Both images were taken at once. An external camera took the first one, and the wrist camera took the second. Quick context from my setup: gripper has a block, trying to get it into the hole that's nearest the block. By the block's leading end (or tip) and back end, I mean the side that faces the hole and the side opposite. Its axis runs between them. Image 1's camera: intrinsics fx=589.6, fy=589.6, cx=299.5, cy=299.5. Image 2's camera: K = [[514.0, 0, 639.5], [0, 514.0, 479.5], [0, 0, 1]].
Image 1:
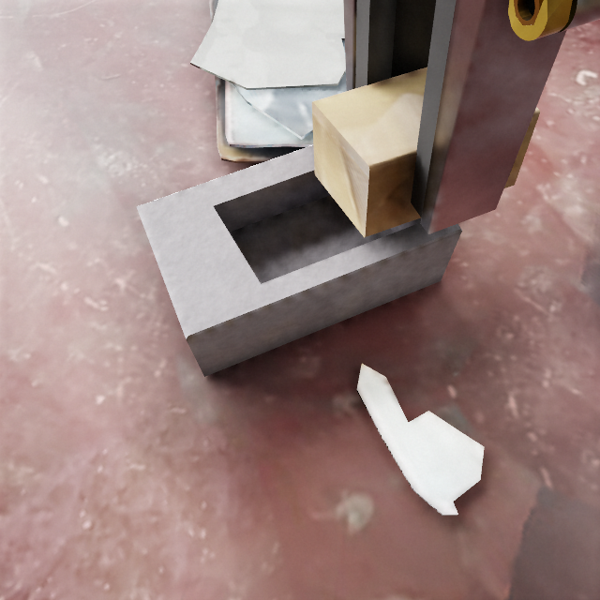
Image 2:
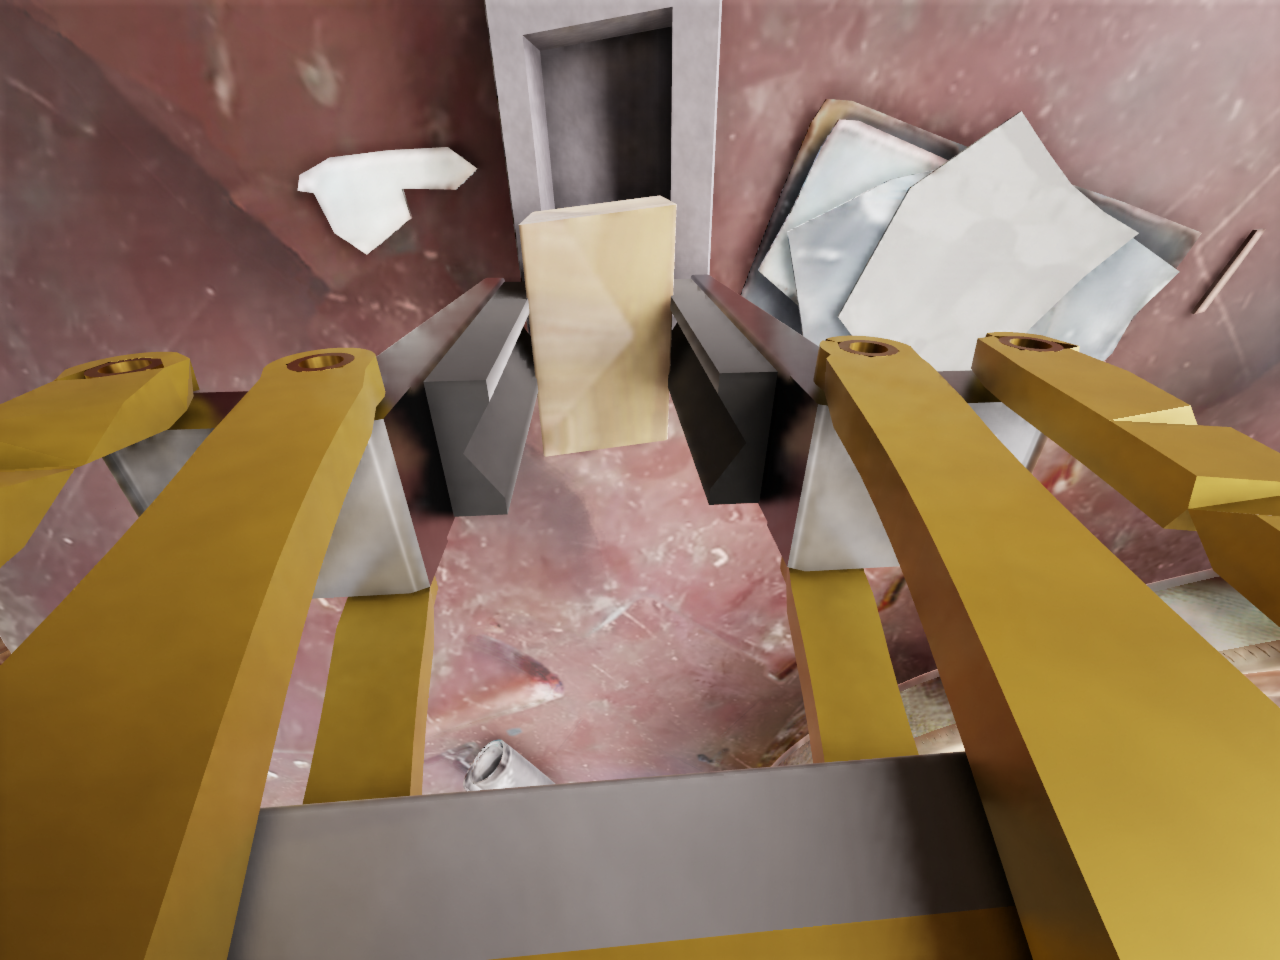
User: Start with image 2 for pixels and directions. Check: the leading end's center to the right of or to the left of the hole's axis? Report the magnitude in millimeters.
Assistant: 2 mm left
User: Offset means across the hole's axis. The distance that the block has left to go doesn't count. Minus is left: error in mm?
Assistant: -2 mm
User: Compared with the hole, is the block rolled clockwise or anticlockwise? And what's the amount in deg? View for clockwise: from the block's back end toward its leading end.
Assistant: 1.4 degrees clockwise
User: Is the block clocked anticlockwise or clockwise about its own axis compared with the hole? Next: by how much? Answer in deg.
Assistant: 1.4 degrees clockwise
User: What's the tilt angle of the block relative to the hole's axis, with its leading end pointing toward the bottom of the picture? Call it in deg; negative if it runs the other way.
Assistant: -0.8
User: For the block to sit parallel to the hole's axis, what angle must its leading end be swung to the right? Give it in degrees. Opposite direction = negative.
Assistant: 7.6
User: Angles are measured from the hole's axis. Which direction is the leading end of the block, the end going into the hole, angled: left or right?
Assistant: left
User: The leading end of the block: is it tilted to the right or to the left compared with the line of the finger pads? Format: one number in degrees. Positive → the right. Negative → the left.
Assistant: -0.2
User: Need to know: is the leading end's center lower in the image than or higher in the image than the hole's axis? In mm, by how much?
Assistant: 32 mm lower
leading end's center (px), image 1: [412, 180]
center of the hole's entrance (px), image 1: [314, 214]
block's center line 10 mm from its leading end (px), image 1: [416, 156]
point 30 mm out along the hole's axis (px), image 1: [315, 149]
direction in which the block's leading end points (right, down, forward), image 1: [0.05, 0.55, 0.83]
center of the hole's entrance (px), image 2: [603, 166]
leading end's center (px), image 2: [600, 312]
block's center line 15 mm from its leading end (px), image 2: [601, 328]
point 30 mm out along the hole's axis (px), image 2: [585, 166]
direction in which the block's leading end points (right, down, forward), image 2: [-0.08, -0.53, 0.85]
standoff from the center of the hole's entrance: 3 mm
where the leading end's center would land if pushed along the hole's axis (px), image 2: [601, 309]
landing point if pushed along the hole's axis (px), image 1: [411, 185]
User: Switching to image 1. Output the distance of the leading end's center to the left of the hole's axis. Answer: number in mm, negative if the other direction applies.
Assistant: -29
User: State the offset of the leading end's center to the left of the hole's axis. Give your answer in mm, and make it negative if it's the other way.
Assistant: -29
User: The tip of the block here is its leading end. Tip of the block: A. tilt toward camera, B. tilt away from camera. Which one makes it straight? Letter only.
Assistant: B
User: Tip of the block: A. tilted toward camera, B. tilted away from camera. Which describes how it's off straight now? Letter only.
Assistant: A
